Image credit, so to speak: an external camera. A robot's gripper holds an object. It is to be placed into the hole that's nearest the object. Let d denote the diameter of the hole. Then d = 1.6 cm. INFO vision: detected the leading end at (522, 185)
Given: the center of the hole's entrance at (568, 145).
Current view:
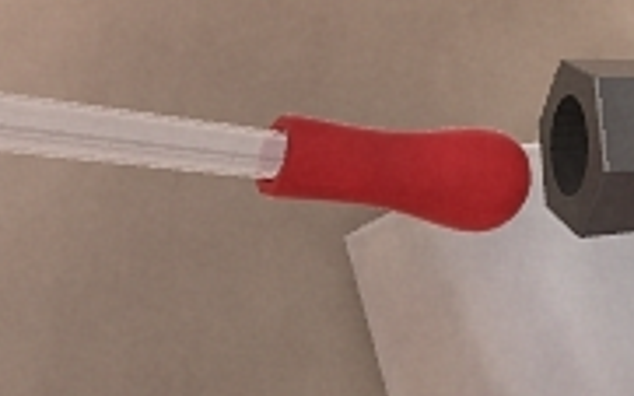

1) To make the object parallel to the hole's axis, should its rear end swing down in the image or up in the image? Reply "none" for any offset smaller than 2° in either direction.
down
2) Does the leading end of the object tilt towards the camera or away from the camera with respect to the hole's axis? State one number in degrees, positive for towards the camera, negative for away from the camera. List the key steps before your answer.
If it were straight, the object would be seen about 71° from end-on
It's seen about 56° from end-on
Its rear end leans 71 - 56 = 15° towards the camera, so its leading end points away from the camera
Final answer: -15
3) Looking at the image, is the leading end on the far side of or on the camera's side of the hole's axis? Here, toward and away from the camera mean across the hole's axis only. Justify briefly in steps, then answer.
Leading end at (522, 185), hole at (568, 145)
Gap along the axis ≈ 6.5 mm
Pushed straight in, it lands at (561, 182)
Its miss has a component of 7.8 px away from the camera
Scale that way ≈ 2.33 px/mm
Offset = 7.8 / 2.33 = 3.3 mm
Final answer: far side
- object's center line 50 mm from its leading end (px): (163, 141)
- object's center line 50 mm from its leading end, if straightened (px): (134, 212)
